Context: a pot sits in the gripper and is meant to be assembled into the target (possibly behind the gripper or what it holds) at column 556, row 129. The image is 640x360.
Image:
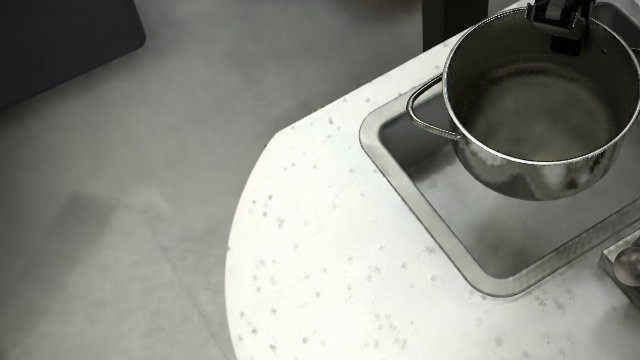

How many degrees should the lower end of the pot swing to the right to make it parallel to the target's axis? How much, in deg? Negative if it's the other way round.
0

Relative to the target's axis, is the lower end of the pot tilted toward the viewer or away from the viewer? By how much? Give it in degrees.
1° away

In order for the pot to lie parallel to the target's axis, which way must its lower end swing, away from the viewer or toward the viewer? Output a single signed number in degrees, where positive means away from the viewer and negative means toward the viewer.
-1

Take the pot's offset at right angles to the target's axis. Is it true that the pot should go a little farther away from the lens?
Yes

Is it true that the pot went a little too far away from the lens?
No

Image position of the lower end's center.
[534, 133]

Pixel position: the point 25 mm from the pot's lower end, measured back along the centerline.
[537, 113]

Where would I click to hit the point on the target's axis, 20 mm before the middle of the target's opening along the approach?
[559, 113]

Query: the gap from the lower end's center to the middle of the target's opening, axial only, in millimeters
33.4

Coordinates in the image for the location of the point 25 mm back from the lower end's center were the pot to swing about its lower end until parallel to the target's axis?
[537, 112]

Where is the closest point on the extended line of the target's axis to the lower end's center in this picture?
[560, 102]

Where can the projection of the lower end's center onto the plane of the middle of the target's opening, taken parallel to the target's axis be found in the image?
[531, 160]
